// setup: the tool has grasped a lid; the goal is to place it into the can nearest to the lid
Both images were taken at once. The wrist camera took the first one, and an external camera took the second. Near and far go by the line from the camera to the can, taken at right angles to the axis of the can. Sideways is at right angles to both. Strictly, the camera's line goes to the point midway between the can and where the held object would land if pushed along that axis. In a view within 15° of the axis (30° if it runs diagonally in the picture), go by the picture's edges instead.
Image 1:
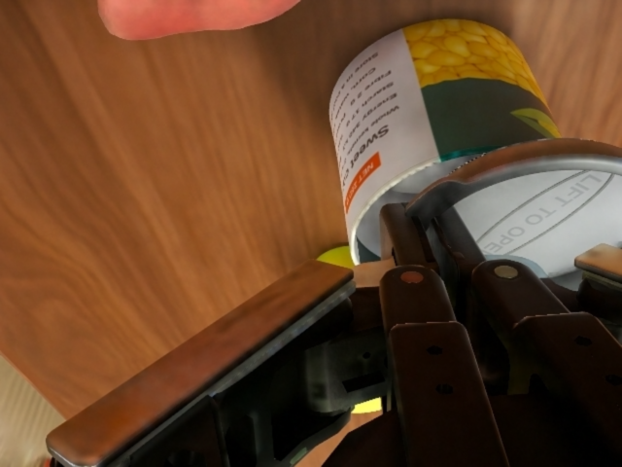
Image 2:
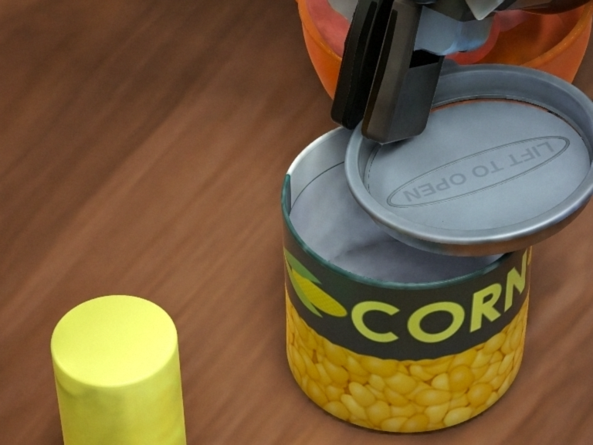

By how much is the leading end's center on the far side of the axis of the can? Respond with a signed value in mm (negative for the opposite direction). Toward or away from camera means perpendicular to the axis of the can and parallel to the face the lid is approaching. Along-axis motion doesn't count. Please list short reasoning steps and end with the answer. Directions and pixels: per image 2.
Image 2: leading end at (478, 176), can at (408, 196)
Image 1: leading end at (531, 217), can at (468, 234)
Let g be the gap along the axis, d the offset away from image 2's camera, and s the offset to the right in image 2
s ≈ 17.7 mm
In image 2 it looks 5.4 mm out along the axis: 0.74 g + 0.68 d - 0.01 s = 5.4
In image 1 it looks 0.2 mm out along the axis: 0.8 g - 0.58 d - 0.15 s = 0.2
Solving: g = 5.3 mm, d = 2.4 mm
Answer: 2.4
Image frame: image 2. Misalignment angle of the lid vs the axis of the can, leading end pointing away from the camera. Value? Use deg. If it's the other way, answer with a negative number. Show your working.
Leading end at (478, 176)
10 mm back along its center line: (475, 146)
If it were straight, that would be at (480, 146)
The difference has a component of 0.4 px away from the camera
At about 2.64 px/mm, that's 0.4 / 2.64 = 0.2 mm
Its tail end leans asin(0.2 / 10) = 1° that way, so its leading end points toward the camera
Answer: -1
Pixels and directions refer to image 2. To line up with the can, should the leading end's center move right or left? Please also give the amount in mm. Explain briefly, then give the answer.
Leading end at (478, 176), can at (408, 196)
Gap along the axis ≈ 5.3 mm
Pushed straight in, it lands at (478, 192)
Its miss has a component of 69.6 px right
Scale that way ≈ 3.94 px/mm
Offset = 69.6 / 3.94 = 17.7 mm
Answer: Left, 17.7 mm
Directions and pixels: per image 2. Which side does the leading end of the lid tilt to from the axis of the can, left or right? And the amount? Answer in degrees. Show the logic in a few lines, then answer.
Leading end at (478, 176)
10 mm back along its center line: (475, 146)
If it were straight, that would be at (480, 146)
The difference has a component of 4.7 px left
At about 4.02 px/mm, that's 4.7 / 4.02 = 1.2 mm
Its tail end leans asin(1.2 / 10) = 7° that way, so its leading end points right
Answer: Right, 7°
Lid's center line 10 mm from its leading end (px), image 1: (538, 249)
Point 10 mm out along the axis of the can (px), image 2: (408, 167)
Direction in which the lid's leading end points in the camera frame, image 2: [0.14, 0.74, 0.66]
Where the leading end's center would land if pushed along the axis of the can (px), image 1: (526, 201)
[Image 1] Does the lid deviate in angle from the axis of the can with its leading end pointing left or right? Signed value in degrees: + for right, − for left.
7
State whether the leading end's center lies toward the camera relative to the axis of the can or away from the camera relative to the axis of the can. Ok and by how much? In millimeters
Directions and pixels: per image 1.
Toward, 6.0 mm
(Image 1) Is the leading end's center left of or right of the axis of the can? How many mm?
Right, 16.8 mm
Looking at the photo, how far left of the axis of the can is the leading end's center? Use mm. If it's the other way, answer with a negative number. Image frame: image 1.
-16.8
